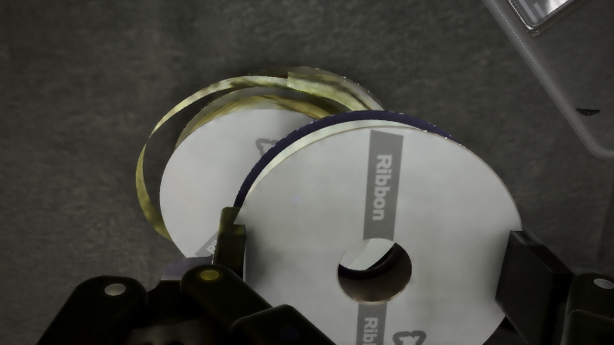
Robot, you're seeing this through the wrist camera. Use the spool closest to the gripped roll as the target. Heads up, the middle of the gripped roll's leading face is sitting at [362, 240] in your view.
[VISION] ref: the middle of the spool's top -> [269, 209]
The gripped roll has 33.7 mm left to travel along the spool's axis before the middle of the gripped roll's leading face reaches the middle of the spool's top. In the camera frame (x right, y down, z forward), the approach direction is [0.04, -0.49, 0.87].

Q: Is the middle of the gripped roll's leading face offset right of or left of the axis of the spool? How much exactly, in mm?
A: right, 31.6 mm

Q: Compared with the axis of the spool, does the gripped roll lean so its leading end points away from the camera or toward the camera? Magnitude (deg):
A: away, 11 degrees

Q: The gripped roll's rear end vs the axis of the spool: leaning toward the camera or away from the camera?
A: toward

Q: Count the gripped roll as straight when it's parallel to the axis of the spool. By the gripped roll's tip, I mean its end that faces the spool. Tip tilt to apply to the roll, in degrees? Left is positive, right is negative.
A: -4°

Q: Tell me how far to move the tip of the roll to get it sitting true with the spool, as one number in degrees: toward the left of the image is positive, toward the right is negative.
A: -4°

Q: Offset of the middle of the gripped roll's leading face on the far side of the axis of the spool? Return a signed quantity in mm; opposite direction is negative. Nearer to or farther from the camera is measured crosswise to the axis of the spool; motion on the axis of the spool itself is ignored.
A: -11.7

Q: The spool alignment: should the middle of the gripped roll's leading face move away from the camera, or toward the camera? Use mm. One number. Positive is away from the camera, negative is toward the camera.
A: +11.7
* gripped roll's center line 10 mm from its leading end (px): [368, 255]
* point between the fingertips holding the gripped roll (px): [362, 228]
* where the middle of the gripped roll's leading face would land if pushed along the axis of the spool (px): [354, 182]
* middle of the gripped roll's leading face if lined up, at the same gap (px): [262, 269]
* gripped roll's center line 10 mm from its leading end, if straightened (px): [365, 261]
